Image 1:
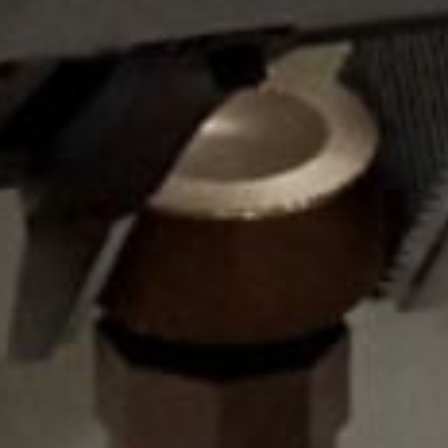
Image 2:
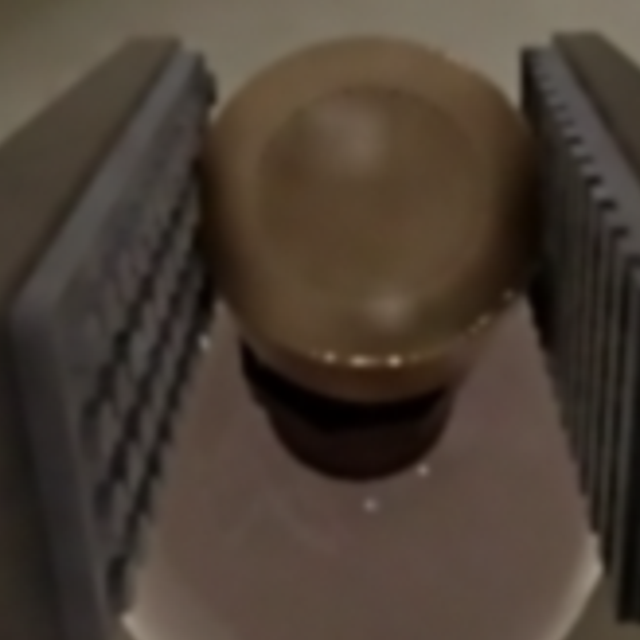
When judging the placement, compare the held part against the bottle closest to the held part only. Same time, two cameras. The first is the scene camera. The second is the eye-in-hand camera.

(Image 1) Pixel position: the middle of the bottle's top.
(222, 324)
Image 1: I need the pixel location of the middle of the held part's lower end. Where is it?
(228, 267)
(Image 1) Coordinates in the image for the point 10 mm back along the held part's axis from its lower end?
(227, 175)
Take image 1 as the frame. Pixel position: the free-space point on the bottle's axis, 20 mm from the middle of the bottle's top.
(222, 133)
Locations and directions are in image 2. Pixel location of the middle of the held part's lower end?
(375, 249)
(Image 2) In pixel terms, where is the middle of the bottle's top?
(357, 311)
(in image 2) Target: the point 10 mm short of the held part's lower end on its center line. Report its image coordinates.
(372, 210)
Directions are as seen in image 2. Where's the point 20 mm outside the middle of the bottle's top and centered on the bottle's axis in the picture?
(353, 226)
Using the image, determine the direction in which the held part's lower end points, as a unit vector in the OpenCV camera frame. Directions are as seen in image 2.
[-0.07, 0.31, 0.95]
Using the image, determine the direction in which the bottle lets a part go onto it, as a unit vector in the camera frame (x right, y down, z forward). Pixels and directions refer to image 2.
[-0.09, 0.36, 0.93]
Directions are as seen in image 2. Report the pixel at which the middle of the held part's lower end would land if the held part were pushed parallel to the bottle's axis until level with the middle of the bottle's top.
(375, 263)
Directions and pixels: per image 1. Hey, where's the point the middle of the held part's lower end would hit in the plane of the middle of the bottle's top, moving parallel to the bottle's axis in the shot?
(228, 299)
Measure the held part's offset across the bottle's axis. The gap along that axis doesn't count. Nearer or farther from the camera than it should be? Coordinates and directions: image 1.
farther
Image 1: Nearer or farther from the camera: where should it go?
nearer
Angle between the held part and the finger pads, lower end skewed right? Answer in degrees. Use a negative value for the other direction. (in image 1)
0
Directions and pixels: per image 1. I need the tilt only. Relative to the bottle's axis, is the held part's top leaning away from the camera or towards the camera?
towards
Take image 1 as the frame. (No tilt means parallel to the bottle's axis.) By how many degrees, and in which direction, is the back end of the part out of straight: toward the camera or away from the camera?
3°, toward the camera
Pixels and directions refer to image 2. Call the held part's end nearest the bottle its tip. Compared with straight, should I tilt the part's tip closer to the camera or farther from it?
Closer to the camera.
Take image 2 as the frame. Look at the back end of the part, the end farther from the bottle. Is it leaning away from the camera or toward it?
Toward it
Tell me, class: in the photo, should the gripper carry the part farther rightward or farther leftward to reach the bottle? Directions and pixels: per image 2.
It should carry it farther leftward.
